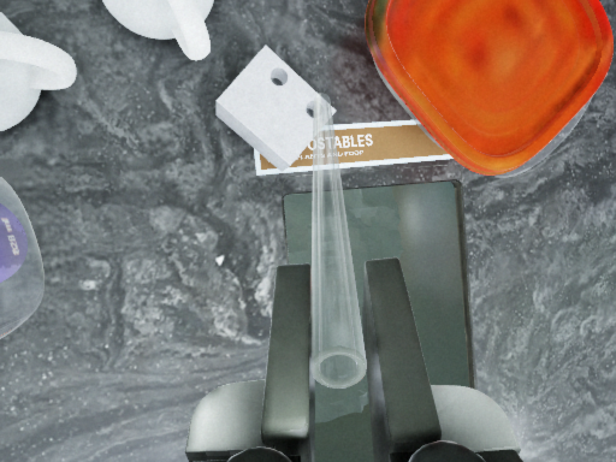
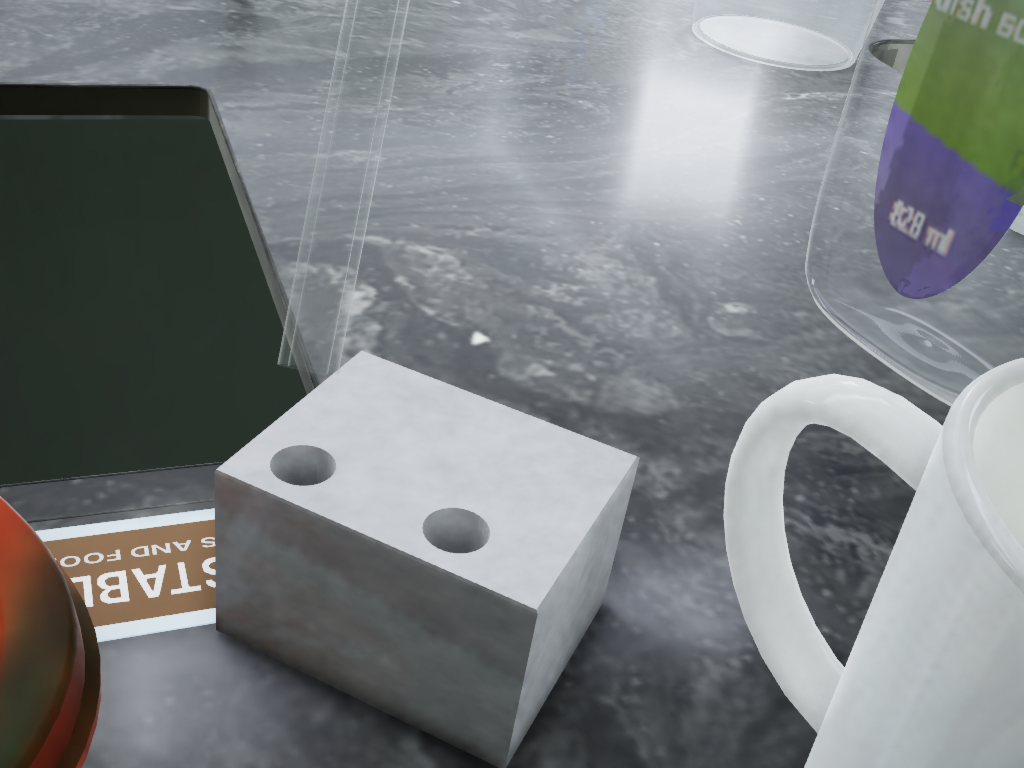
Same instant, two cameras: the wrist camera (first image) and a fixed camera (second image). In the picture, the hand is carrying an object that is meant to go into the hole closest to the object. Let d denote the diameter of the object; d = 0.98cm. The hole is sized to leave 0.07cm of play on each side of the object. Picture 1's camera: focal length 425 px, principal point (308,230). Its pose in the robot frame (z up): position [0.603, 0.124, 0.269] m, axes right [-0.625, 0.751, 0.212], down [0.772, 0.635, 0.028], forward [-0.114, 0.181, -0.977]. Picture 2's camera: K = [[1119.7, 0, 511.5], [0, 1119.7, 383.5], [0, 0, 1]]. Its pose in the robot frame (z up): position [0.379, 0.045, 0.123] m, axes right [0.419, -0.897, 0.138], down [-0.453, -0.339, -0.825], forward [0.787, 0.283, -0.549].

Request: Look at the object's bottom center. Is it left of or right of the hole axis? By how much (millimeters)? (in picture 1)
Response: left, 0.1 mm
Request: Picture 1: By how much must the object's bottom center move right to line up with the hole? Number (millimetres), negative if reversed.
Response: 0.1
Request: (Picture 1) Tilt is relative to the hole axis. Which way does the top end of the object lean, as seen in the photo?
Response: Left
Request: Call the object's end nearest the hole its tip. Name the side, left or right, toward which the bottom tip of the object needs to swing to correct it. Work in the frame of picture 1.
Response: left
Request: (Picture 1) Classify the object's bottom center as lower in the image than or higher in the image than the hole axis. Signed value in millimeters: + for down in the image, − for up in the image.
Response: 0.2
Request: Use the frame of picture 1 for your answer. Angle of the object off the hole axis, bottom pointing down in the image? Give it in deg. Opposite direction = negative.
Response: -27.7
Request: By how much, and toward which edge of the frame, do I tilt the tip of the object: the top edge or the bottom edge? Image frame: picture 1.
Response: 27.7° toward the bottom edge
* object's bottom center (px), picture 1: (321,101)
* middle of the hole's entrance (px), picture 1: (314,109)
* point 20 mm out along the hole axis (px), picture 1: (322,100)
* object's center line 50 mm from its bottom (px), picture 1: (323,124)
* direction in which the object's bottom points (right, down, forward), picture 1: [0.01, -0.49, 0.87]
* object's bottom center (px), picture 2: (307,369)
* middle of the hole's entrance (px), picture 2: (303,464)
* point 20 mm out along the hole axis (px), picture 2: (307,368)
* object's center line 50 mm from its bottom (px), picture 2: (365,64)
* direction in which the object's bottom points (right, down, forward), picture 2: [-0.20, 0.98, 0.05]
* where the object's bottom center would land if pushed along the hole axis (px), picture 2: (303,464)
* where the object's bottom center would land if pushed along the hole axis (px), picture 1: (314,109)
